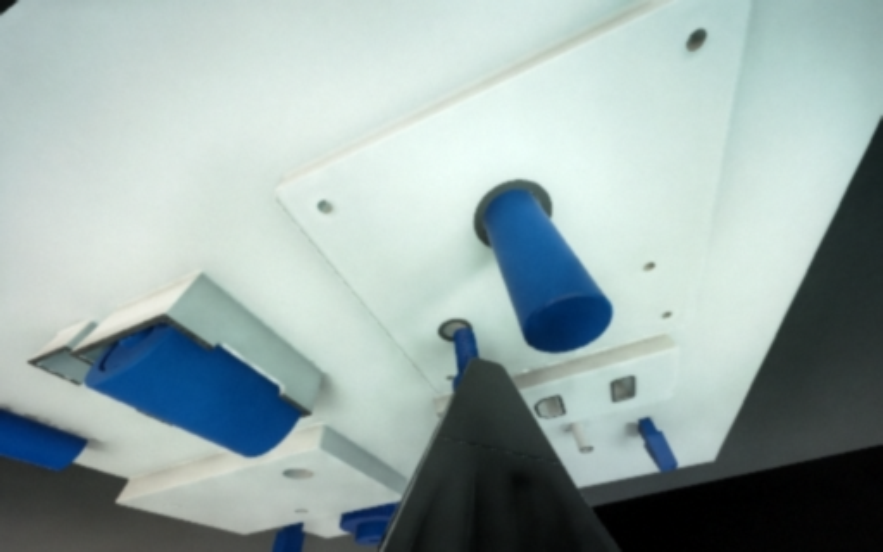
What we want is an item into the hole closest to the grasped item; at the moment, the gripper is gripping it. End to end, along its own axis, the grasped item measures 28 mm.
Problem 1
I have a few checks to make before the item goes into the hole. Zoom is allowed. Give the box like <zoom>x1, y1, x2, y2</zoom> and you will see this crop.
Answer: <zoom>360, 240, 540, 420</zoom>
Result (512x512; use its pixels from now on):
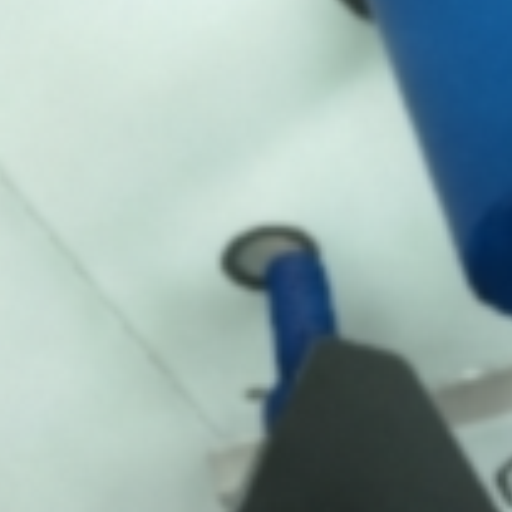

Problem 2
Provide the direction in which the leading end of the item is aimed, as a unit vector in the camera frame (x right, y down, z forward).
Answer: [-0.06, -0.58, 0.81]

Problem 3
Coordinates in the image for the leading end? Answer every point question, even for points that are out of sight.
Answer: (295, 271)

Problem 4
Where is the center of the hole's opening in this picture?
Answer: (270, 259)

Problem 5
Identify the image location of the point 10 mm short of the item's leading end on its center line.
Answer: (304, 331)

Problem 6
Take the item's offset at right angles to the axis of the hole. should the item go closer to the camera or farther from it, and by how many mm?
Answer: closer to the camera, 2.3 mm

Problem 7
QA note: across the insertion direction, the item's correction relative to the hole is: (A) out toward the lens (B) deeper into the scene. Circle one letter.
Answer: A

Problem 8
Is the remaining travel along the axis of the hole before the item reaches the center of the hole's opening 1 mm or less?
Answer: yes

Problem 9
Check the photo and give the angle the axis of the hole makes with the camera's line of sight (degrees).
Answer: 50°

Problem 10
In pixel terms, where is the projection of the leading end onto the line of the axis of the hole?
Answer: (271, 263)

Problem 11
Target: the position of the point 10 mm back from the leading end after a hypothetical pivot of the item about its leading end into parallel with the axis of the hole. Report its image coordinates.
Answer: (305, 334)

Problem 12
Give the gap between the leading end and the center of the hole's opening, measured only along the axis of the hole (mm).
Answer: 0.7 mm

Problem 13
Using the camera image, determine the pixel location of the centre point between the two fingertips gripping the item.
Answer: (329, 385)

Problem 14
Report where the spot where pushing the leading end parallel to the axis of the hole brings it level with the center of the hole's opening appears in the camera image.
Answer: (294, 267)

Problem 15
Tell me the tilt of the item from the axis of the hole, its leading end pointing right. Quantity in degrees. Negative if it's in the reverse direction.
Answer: 0
